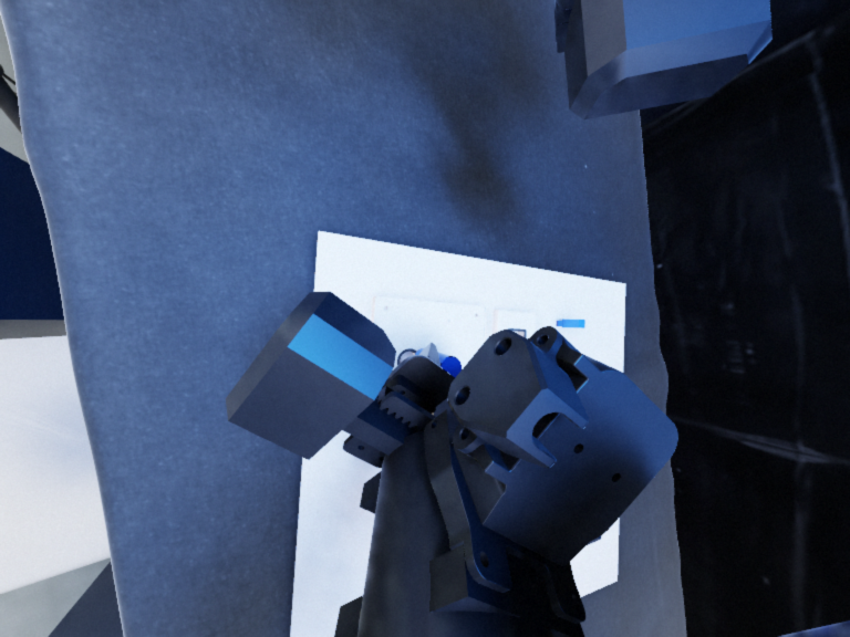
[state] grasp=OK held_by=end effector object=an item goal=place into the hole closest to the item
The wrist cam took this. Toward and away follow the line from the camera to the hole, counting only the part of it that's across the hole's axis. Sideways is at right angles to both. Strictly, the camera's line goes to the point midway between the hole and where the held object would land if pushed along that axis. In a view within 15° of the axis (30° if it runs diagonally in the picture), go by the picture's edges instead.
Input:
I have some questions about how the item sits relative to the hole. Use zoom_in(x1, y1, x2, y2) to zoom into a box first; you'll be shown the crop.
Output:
zoom_in(360, 300, 480, 420)
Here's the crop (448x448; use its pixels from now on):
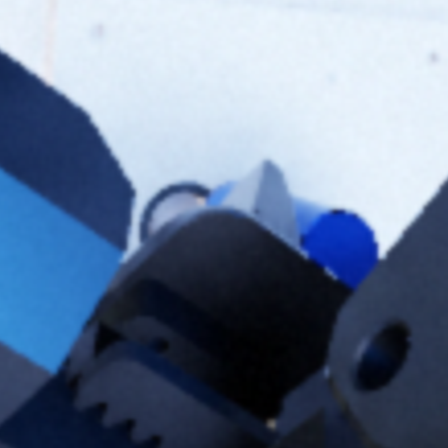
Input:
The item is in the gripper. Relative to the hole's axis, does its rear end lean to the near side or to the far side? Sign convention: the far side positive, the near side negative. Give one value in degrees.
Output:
-0.4
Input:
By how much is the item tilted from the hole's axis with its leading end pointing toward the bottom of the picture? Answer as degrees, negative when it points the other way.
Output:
-1.1
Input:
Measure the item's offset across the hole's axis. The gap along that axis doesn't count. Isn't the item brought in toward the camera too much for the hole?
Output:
No
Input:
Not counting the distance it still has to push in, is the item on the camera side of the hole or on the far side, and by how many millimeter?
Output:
On the far side, 3.1 mm.
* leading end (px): (234, 216)
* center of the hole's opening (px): (183, 228)
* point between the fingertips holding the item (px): (283, 202)
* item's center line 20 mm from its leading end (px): (271, 229)
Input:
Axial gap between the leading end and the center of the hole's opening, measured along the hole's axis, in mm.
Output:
Can't tell exactly at this size: roughly 0 to 24 mm. A closer look would settle it.
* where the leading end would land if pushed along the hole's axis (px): (204, 207)
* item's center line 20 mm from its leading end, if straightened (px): (272, 228)
